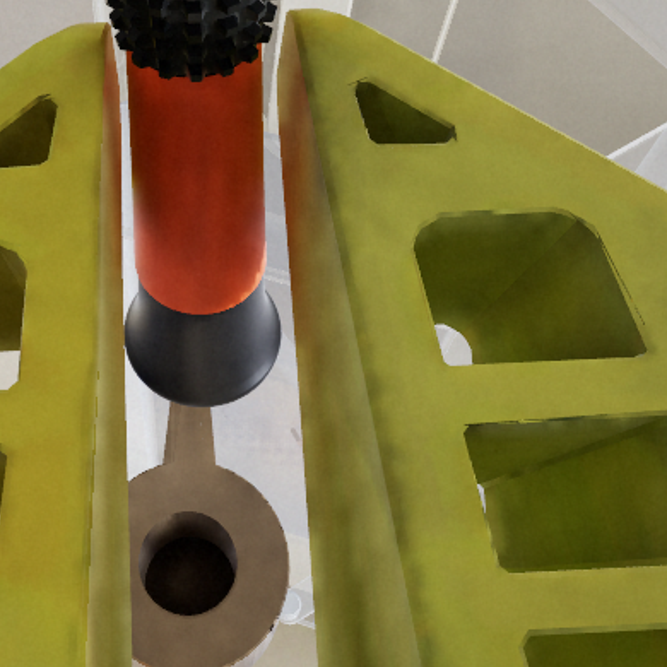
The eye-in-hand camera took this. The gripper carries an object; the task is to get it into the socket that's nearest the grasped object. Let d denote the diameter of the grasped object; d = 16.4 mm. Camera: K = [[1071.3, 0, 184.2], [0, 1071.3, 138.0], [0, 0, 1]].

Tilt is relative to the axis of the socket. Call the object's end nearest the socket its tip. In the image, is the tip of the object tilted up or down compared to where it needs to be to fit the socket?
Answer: down
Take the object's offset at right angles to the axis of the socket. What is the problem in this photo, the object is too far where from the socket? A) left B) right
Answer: B
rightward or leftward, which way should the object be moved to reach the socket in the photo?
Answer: leftward
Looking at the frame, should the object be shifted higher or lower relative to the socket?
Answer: Higher
